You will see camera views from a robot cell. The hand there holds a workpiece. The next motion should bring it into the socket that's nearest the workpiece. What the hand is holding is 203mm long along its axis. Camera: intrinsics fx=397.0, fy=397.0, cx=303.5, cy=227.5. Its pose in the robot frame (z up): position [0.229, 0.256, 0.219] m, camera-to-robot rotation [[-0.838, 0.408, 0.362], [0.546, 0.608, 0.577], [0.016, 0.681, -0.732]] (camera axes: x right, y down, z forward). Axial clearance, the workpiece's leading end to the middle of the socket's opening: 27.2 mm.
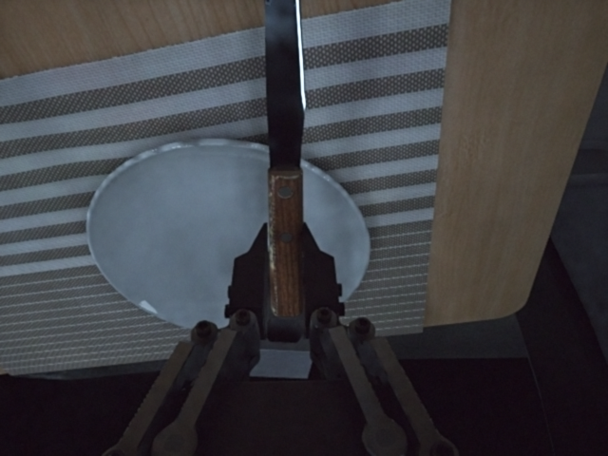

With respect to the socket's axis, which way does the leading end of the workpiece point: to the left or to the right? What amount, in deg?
7.0 degrees right
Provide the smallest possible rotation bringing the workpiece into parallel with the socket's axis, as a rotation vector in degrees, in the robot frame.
[-1, 1, -7]
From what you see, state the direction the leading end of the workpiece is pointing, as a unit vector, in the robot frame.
[0.56, 0.83, 0.03]
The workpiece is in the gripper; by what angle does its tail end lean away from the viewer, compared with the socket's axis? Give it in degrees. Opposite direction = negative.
1.0
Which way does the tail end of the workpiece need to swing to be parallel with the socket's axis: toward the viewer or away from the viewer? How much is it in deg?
1.0 degrees toward
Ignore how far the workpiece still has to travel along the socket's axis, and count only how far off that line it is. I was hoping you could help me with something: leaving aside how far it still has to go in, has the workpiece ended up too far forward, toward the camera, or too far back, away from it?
forward
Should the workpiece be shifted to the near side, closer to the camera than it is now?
No
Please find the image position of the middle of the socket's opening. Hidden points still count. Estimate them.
(283, 330)
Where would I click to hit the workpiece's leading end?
(287, 310)
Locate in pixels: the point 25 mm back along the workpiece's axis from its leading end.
(287, 282)
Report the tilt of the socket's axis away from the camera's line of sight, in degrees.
32.9
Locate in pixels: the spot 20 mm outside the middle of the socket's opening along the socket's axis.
(286, 312)
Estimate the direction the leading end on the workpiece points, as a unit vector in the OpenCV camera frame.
[-0.02, 0.75, 0.66]
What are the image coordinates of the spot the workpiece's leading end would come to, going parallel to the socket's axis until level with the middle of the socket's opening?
(283, 335)
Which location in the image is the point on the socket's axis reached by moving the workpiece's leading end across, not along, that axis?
(288, 305)
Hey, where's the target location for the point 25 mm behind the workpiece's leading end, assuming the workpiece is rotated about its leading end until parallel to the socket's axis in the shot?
(292, 283)
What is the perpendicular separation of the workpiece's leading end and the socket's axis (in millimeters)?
3.4
